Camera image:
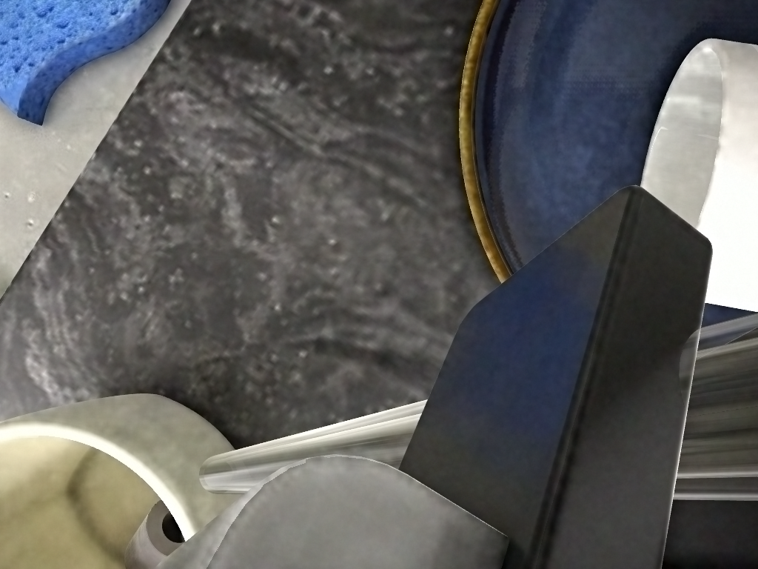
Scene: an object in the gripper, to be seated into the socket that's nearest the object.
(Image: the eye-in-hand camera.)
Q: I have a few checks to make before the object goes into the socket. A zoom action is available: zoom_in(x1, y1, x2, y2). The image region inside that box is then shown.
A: zoom_in(50, 299, 320, 569)
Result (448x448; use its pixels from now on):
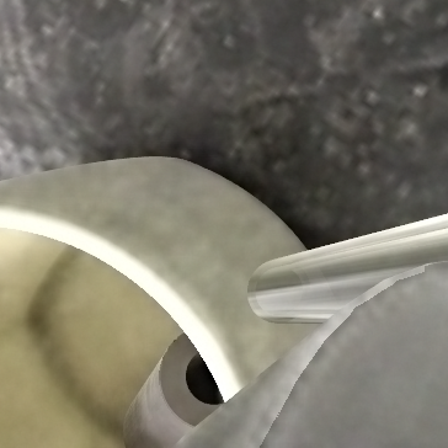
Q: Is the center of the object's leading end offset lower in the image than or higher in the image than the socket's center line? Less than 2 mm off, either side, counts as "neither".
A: Lower
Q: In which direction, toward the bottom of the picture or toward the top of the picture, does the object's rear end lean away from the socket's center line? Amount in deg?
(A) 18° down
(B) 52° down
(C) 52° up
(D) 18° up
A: A
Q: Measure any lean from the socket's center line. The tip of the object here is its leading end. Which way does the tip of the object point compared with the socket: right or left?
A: Right
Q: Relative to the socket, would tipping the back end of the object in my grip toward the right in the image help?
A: Yes
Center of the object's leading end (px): (278, 290)
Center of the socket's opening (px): (214, 375)
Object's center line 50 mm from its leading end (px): (339, 283)
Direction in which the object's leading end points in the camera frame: [-0.33, 0.23, 0.92]
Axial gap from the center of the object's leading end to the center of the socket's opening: 59.6 mm
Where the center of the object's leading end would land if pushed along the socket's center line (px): (199, 392)
